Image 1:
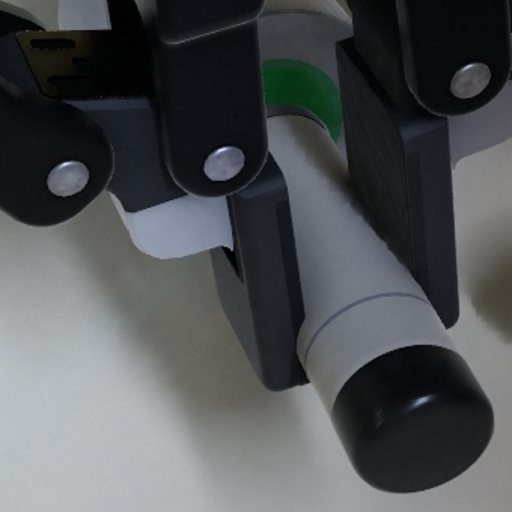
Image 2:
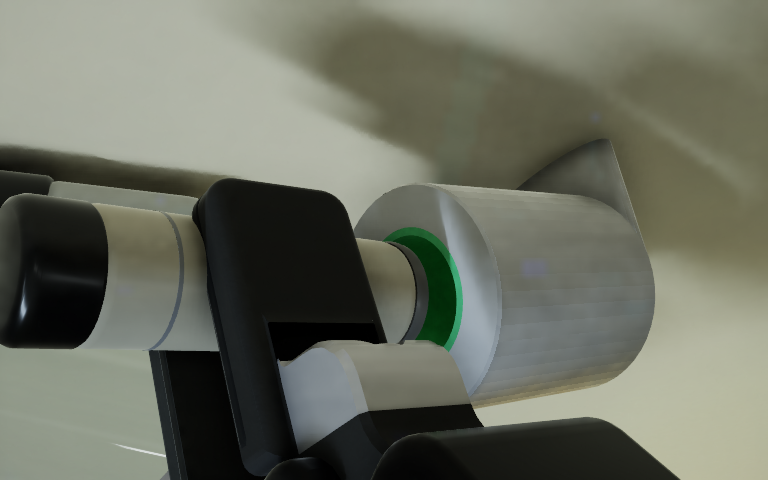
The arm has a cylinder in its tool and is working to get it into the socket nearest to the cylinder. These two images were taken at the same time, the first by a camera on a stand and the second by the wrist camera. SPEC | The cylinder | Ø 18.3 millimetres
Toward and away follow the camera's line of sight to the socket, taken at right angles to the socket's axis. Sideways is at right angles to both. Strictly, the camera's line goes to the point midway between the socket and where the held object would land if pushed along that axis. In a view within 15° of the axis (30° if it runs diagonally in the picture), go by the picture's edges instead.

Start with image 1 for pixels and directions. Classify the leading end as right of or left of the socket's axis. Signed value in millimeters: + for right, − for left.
-1.5

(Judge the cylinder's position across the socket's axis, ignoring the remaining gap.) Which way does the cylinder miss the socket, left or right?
left

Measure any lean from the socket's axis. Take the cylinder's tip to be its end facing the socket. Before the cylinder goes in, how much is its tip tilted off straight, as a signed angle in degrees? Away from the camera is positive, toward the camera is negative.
-4.0°

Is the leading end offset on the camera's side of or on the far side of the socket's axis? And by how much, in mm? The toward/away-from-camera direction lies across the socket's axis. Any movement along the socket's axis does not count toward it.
1.1 mm to the camera's side

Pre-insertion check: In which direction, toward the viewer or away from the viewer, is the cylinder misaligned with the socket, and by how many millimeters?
Toward the viewer, 1.1 mm

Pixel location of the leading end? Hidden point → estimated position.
[266, 153]

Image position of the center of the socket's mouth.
[264, 132]

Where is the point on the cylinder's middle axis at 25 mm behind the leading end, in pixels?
[326, 263]

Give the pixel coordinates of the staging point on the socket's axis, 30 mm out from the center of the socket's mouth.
[342, 245]

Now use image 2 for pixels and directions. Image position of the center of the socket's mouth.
[410, 299]

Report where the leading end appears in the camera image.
[391, 298]

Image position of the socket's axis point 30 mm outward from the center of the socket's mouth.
[259, 306]

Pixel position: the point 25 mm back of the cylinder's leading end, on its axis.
[260, 288]

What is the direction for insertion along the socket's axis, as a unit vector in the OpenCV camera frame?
[0.75, 0.01, 0.66]

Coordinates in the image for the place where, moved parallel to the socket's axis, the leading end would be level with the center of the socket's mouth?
[417, 297]

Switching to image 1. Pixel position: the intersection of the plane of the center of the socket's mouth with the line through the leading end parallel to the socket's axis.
[252, 132]

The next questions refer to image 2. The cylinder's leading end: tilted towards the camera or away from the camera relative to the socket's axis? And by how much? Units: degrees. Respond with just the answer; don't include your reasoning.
0.4 deg towards

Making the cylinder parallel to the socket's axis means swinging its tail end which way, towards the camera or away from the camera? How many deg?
0.4 deg towards
